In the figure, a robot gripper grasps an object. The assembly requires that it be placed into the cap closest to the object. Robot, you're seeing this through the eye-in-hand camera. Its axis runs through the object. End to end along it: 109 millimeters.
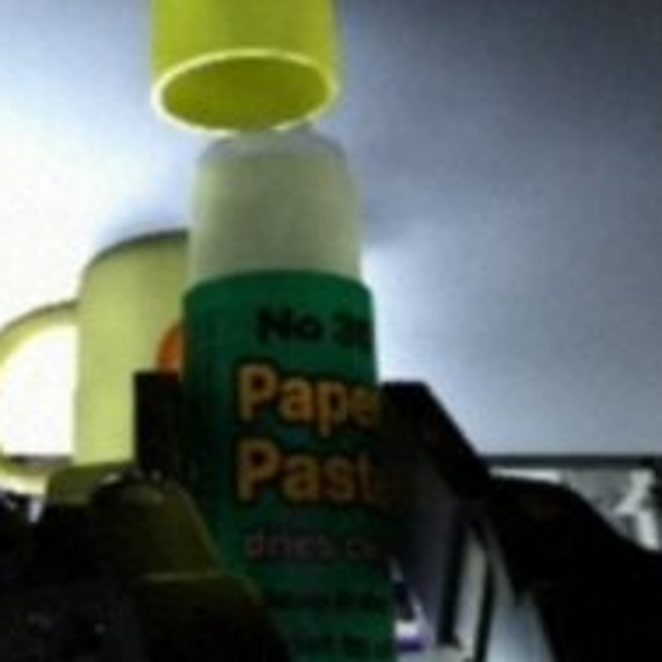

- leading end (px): (270,159)
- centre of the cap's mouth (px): (243,96)
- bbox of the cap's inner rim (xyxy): [160, 55, 330, 131]
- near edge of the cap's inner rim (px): (241,55)
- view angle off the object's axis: 65 degrees
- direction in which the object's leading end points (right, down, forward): [0.03, -0.93, 0.36]
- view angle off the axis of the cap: 64 degrees
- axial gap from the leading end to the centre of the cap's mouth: 8.9 mm
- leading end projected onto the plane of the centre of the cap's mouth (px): (268,111)
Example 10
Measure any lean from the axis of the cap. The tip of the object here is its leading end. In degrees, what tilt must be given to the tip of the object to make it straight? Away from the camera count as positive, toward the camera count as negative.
-2°
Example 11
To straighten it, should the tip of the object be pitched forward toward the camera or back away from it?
The tip should be pitched forward toward the camera.
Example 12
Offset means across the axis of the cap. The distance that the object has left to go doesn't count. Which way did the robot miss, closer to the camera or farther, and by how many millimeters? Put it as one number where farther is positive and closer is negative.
+6.3 mm
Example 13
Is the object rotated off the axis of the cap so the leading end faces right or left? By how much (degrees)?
right, 1 degree
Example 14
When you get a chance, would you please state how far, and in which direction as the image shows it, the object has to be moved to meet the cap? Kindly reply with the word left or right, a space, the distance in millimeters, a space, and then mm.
left 3.9 mm
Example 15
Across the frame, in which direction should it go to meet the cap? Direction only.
left
